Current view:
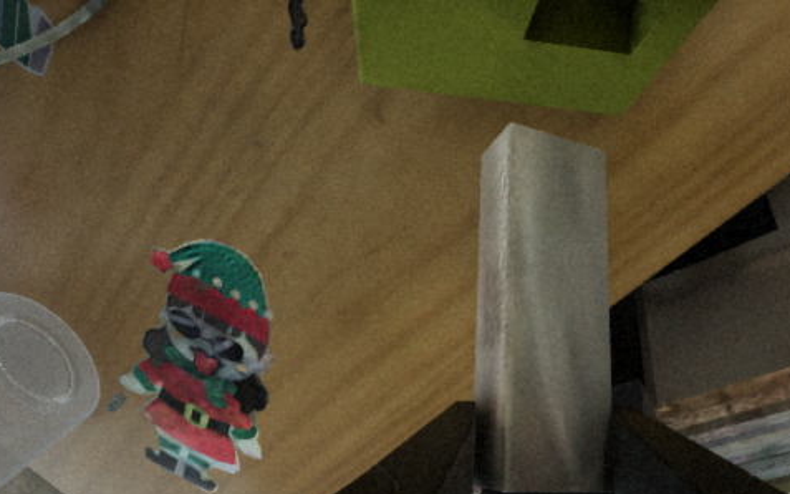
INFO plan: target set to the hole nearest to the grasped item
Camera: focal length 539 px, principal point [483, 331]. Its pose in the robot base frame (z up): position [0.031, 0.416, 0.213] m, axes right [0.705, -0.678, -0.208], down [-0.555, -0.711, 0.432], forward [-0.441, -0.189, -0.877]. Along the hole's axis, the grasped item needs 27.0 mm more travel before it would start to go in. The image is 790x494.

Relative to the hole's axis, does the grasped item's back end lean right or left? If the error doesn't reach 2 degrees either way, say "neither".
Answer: neither

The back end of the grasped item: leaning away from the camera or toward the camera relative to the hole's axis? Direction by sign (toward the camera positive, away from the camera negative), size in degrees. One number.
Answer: 6.2

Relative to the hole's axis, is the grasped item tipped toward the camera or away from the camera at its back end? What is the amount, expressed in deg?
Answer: 6.2 degrees toward

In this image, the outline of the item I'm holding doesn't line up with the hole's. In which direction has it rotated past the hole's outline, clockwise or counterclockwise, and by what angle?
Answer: Clockwise, 14.4°.

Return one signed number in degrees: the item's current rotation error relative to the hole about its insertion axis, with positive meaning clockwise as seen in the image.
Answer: 14.4

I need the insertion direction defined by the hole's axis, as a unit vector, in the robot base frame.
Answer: [0.52, 0.66, -0.54]

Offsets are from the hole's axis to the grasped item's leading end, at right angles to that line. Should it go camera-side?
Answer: Yes.

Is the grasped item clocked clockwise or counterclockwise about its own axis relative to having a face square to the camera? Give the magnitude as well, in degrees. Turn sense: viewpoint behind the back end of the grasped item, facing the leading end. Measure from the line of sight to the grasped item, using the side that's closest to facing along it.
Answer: 30.4 degrees clockwise

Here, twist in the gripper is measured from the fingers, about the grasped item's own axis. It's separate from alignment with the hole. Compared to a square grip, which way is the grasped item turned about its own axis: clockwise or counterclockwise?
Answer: Clockwise

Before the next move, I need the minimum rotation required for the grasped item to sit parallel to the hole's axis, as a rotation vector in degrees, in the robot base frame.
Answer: [4, -4, -1]

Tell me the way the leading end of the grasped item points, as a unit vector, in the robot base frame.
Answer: [0.46, 0.63, -0.62]

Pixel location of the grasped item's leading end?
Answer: [542, 152]

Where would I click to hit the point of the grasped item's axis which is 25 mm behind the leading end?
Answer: [542, 254]

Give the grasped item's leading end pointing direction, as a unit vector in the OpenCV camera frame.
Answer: [0.03, -0.97, 0.23]

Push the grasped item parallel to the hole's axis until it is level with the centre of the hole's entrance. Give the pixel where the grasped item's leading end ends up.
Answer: [544, 42]

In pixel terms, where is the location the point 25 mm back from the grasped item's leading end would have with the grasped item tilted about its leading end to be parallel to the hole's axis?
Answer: [540, 258]
